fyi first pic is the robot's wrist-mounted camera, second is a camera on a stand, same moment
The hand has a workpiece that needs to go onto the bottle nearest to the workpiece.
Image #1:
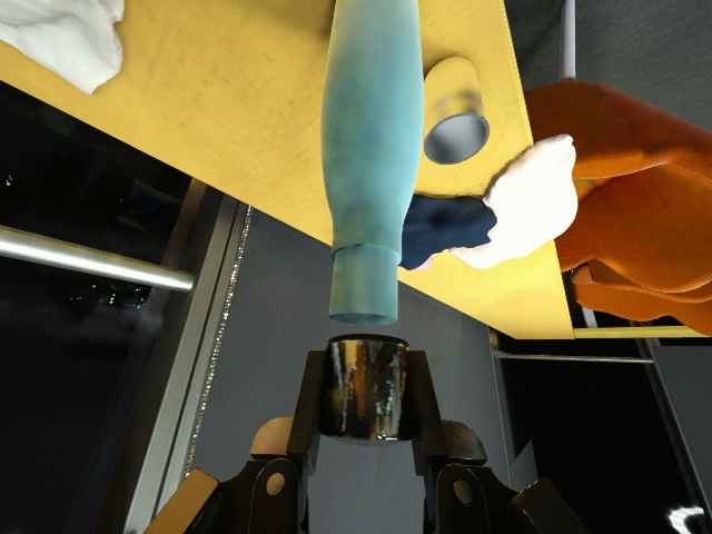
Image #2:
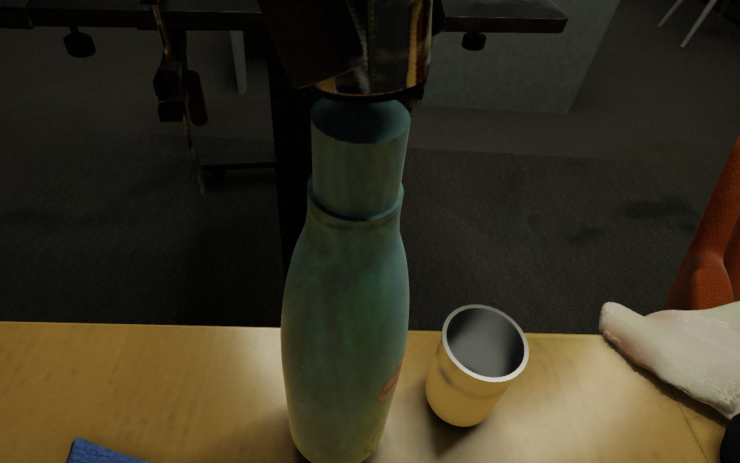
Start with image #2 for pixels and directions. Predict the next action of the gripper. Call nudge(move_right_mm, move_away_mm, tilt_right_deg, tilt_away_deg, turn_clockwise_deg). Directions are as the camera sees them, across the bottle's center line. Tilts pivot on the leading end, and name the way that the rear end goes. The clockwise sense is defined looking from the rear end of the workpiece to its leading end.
nudge(-1.4, -2.4, 8, -6, 0)
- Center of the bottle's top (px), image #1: (362, 320)
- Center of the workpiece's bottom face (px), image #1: (367, 344)
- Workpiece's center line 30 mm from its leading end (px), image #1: (365, 423)
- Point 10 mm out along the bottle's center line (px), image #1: (361, 342)
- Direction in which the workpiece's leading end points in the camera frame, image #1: [0.06, -0.85, 0.52]
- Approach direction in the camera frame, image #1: [0.05, -0.93, 0.36]
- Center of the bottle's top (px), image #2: (360, 114)
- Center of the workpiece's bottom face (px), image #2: (368, 79)
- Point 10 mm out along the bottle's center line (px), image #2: (363, 85)
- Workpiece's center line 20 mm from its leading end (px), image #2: (363, 8)
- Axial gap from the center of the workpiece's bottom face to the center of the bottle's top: 10.6 mm
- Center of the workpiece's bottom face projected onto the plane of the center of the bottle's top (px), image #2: (365, 110)
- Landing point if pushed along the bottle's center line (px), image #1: (368, 320)
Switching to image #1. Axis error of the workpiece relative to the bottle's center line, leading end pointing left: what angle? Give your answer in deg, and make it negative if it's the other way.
0
